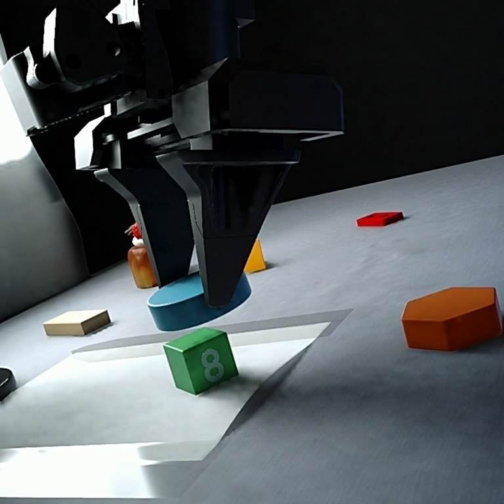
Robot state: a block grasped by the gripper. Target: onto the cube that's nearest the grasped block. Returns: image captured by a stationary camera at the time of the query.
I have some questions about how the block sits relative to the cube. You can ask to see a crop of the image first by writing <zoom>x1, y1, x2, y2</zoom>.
<zoom>110, 230, 290, 410</zoom>
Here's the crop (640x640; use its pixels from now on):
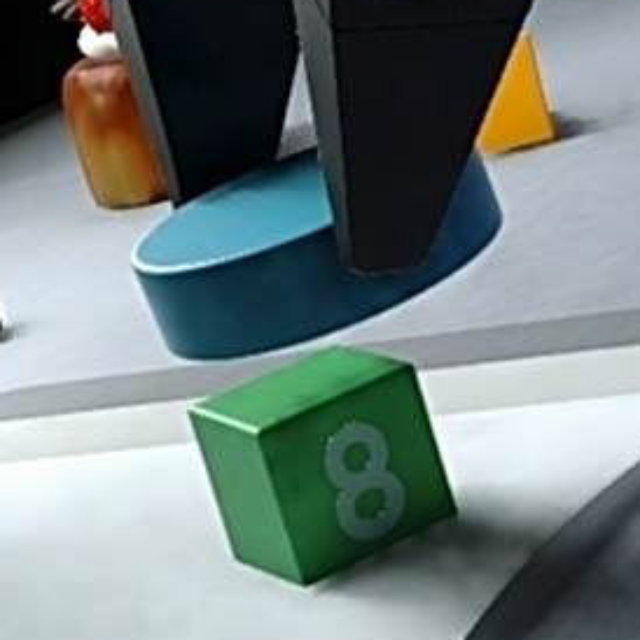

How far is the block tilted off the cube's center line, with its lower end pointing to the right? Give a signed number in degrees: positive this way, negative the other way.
4

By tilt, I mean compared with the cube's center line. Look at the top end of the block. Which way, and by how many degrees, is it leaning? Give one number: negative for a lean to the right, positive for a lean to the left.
+4°

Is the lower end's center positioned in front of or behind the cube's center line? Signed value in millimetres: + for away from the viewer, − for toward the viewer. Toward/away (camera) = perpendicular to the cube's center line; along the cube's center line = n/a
-13

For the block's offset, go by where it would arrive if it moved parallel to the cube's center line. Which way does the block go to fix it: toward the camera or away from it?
Away from the camera, 13 mm.

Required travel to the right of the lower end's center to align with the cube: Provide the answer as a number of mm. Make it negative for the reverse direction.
-10

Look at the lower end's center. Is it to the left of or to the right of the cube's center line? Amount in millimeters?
10 mm right

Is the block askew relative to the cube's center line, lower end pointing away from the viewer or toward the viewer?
Away

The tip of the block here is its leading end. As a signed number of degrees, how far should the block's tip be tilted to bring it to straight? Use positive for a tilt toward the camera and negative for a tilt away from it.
+2°

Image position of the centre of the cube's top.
[297, 384]

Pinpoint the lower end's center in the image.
[336, 280]

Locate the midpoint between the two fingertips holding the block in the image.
[306, 253]

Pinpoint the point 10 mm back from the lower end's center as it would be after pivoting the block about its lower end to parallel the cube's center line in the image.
[316, 215]

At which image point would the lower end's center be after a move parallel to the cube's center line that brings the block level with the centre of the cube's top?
[368, 388]

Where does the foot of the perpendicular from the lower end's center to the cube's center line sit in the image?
[265, 280]
